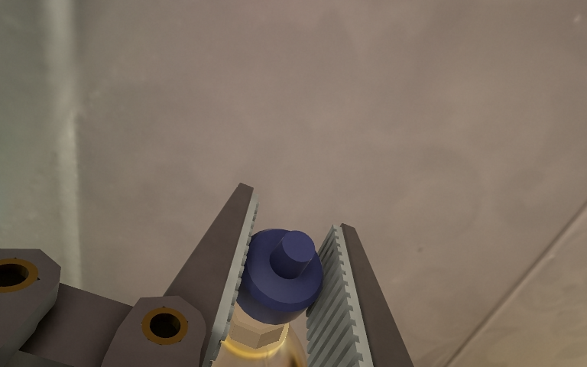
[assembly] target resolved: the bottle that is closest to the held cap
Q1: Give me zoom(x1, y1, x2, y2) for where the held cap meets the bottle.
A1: zoom(170, 160, 370, 360)
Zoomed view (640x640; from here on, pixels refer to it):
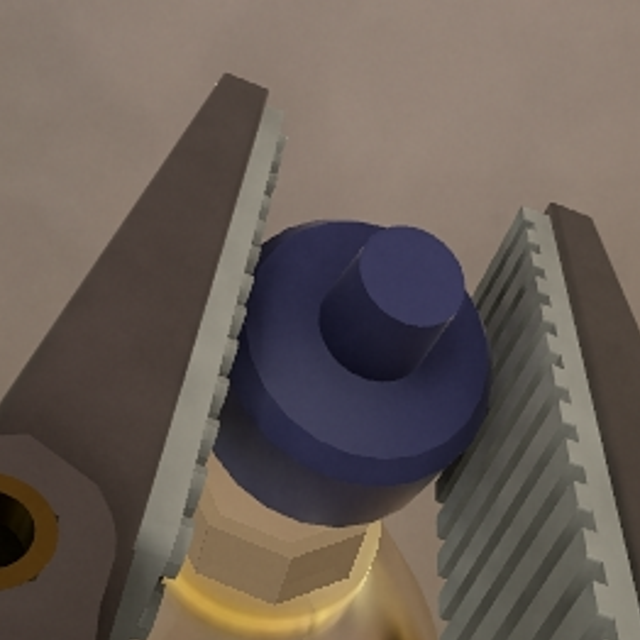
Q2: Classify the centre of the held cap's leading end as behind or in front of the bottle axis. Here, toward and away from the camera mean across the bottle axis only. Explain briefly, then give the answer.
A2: Lower end at (327, 389), bottle at (285, 461)
Gap along the axis ≈ 6.4 mm
Pushed straight on, it lands at (312, 435)
Its miss has a component of 33.2 px away from the viewer
Scale that way ≈ 8.46 px/mm
Offset = 33.2 / 8.46 = 3.9 mm
Answer: Behind
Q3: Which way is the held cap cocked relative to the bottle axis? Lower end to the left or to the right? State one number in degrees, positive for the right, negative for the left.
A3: -9
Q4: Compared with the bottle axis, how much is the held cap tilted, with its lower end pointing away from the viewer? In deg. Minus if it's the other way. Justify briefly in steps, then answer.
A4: Lower end at (327, 389)
20 mm back along its center line: (404, 286)
If it were straight, that would be at (380, 226)
The difference has a component of 40.4 px toward the viewer
At about 7.68 px/mm, that's 40.4 / 7.68 = 5.3 mm
Its upper end leans asin(5.3 / 20) = 15° that way, so its lower end points away from the viewer
Answer: 15
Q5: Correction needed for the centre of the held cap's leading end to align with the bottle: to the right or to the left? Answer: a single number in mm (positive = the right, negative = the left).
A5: -1.6
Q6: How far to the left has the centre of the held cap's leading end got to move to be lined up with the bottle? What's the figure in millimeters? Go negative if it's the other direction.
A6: 1.6
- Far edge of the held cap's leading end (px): (366, 284)
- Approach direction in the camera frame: [-0.26, 0.83, 0.50]
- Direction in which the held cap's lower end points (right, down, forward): [-0.35, 0.62, 0.70]
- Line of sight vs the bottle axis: 40 degrees
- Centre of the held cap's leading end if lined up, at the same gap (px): (300, 415)
